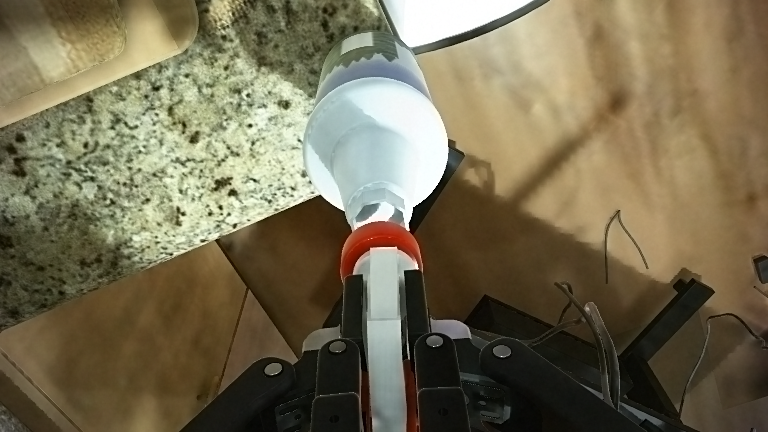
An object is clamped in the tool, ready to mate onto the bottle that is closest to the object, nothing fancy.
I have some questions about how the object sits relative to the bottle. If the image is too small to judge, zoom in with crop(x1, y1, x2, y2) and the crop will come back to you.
crop(170, 60, 520, 410)
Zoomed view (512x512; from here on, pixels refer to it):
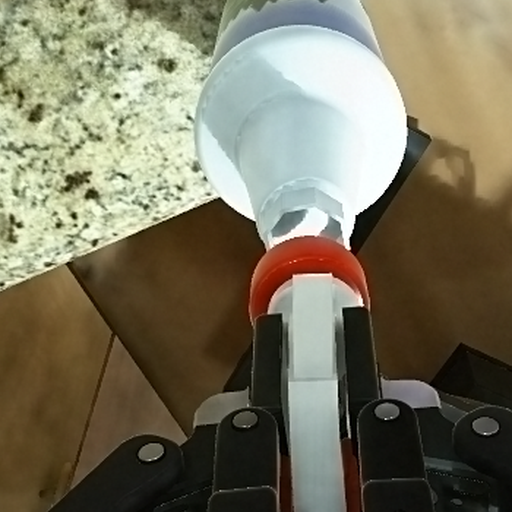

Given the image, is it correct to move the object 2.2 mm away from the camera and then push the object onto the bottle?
No. That move goes the wrong way. Swing the object's tail end 8 degrees away from the camera, pivoting on its leading end. Shift the object 2.2 mm toward the camera. Then push it straight on.

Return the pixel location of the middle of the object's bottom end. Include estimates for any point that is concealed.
(308, 289)

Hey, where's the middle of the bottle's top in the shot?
(306, 242)

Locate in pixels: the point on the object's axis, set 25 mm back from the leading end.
(310, 328)

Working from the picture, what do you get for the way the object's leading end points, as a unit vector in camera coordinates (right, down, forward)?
[-0.03, -0.35, 0.94]

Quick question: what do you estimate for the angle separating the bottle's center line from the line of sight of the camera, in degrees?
29

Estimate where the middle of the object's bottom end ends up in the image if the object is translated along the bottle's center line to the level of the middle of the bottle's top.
(306, 248)
